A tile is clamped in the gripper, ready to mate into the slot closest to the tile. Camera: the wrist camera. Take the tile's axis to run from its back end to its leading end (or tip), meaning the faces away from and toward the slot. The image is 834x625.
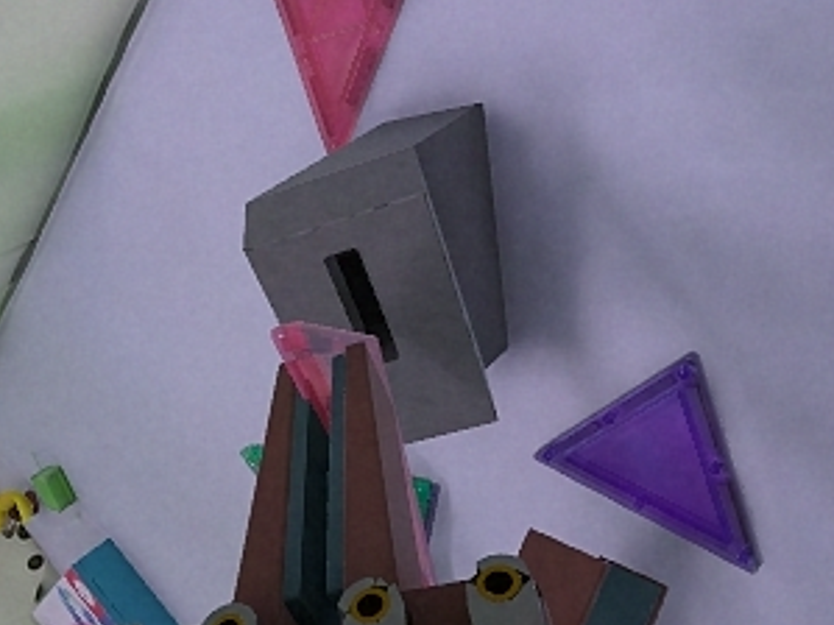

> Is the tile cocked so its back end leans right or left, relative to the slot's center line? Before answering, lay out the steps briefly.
Leading end at (366, 340)
10 mm back along its center line: (367, 366)
If it were straight, that would be at (369, 365)
The difference has a component of 2.4 px left
At about 3.96 px/mm, that's 2.4 / 3.96 = 0.6 mm
Its back end leans asin(0.6 / 10) = 3° that way, so its leading end points right
Answer: Left

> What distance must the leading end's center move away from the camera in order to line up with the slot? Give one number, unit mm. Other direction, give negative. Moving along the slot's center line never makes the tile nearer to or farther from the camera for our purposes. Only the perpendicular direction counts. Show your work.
Leading end at (366, 340), slot at (363, 310)
Gap along the axis ≈ 9.9 mm
Pushed straight in, it lands at (363, 317)
Its miss has a component of 6.6 px away from the camera
Scale that way ≈ 2.9 px/mm
Offset = 6.6 / 2.9 = 2.3 mm
Answer: -2.3
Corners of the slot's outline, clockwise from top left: (322, 257), (357, 246), (401, 358), (369, 367)
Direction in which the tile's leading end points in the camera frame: [0.09, -0.66, 0.74]
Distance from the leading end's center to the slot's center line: 2.3 mm
